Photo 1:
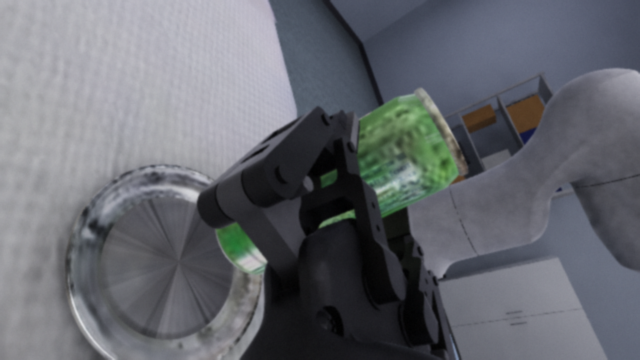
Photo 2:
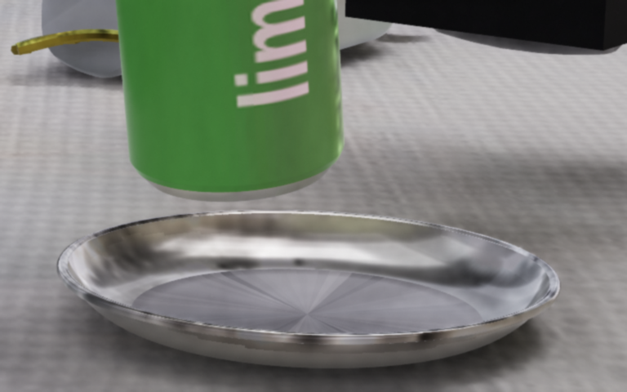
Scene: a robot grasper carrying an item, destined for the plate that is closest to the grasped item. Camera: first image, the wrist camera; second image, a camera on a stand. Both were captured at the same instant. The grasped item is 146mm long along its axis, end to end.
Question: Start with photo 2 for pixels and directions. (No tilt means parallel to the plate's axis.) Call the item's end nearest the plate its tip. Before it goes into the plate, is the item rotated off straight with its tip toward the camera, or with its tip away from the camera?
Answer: It's rotated with its tip away from the camera.

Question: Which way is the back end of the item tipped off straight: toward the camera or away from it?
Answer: The back end is tipped toward the camera.

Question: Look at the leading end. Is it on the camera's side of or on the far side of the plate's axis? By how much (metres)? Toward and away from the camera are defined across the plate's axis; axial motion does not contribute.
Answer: camera's side, 0.008 m

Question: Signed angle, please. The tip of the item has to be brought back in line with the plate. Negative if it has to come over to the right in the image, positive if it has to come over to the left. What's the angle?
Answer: 6°
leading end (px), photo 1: [241, 237]
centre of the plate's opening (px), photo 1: [190, 257]
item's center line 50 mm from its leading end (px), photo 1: [300, 206]
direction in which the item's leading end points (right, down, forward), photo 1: [-0.83, 0.46, 0.31]
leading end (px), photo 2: [238, 169]
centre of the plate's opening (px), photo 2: [308, 266]
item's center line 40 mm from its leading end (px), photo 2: [228, 24]
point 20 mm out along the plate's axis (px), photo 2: [311, 194]
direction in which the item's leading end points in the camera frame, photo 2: [0.05, 0.93, 0.36]
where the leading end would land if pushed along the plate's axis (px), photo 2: [234, 271]
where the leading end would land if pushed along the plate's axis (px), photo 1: [215, 247]

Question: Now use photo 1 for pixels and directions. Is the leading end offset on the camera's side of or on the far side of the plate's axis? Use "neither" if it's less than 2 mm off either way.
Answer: far side
